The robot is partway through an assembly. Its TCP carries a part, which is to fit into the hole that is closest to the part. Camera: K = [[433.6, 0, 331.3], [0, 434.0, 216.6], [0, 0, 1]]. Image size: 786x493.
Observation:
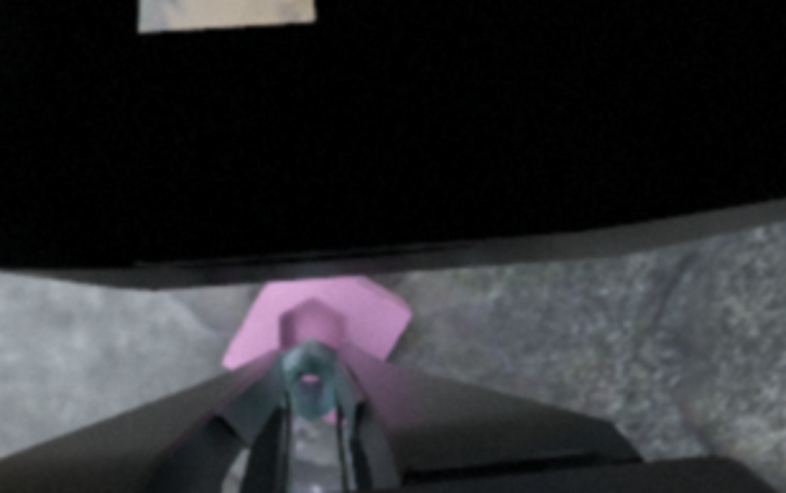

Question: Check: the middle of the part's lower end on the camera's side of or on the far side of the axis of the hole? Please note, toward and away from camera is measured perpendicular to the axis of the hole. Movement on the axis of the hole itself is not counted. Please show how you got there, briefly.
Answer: Leading end at [310, 367], hole at [311, 334]
Gap along the axis ≈ 14.6 mm
Pushed straight in, it lands at [311, 345]
Its miss has a component of 10.3 px away from the camera
Scale that way ≈ 3.21 px/mm
Offset = 10.3 / 3.21 = 3.2 mm
Answer: far side
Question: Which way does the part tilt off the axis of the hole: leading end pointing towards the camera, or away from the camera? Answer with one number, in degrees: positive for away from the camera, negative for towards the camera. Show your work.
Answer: Leading end at [310, 367]
10 mm back along its center line: [309, 388]
If it were straight, that would be at [310, 386]
The difference has a component of 1.8 px away from the camera
At about 3.89 px/mm, that's 1.8 / 3.89 = 0.5 mm
Its tail end leans asin(0.5 / 10) = 3° that way, so its leading end points towards the camera
Answer: -3
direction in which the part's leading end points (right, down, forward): [-0.03, -0.16, 0.99]
